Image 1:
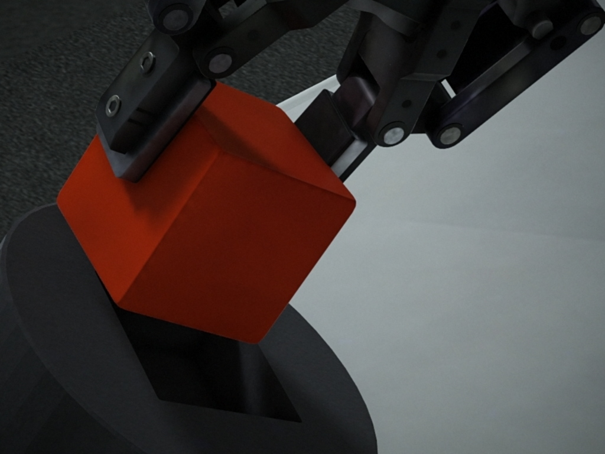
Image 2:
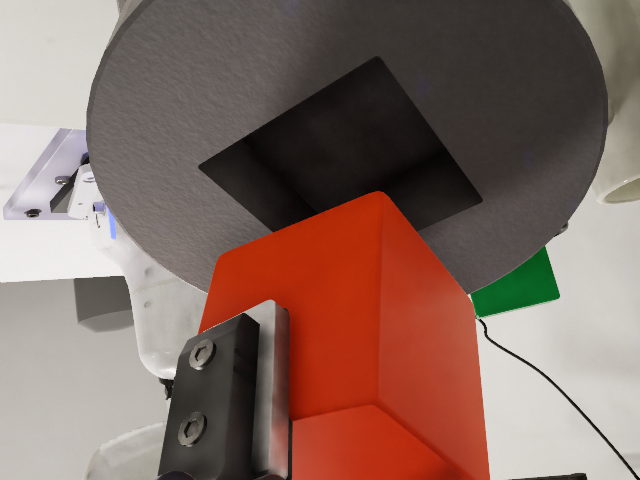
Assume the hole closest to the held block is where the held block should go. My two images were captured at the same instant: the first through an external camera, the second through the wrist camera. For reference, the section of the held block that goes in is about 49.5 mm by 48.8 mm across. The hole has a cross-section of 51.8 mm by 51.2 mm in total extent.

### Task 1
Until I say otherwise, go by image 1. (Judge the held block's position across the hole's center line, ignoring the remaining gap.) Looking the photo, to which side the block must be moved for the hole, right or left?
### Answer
Right
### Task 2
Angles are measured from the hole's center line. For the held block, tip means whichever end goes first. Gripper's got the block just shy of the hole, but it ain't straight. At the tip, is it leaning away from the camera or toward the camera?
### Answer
Toward
